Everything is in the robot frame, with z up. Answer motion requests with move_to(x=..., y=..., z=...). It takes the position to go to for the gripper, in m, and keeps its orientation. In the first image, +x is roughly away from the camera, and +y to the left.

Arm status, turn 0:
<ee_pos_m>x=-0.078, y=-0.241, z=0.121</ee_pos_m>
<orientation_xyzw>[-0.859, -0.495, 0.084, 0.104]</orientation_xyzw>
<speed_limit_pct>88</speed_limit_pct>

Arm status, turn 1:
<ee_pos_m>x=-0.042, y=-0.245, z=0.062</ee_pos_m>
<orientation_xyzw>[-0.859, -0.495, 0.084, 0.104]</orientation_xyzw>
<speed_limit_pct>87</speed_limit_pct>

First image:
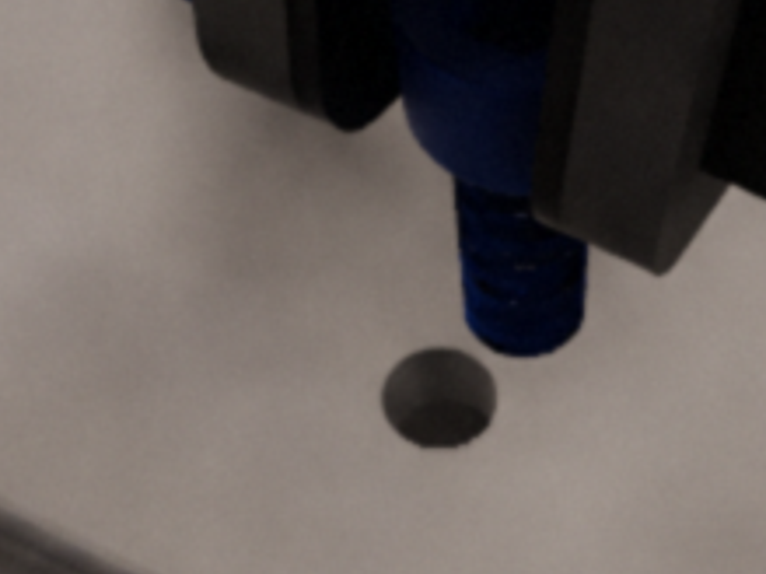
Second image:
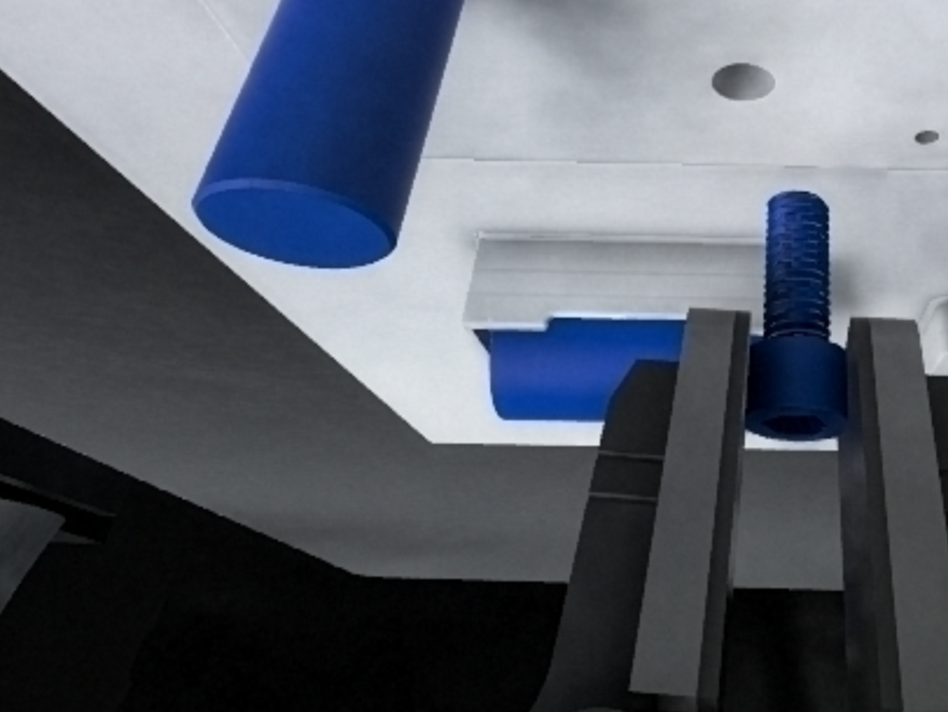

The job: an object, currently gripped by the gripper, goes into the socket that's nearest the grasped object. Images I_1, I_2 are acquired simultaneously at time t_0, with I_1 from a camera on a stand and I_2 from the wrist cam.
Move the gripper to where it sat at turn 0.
move_to(x=-0.078, y=-0.241, z=0.121)
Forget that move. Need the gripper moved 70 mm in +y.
move_to(x=-0.042, y=-0.175, z=0.062)
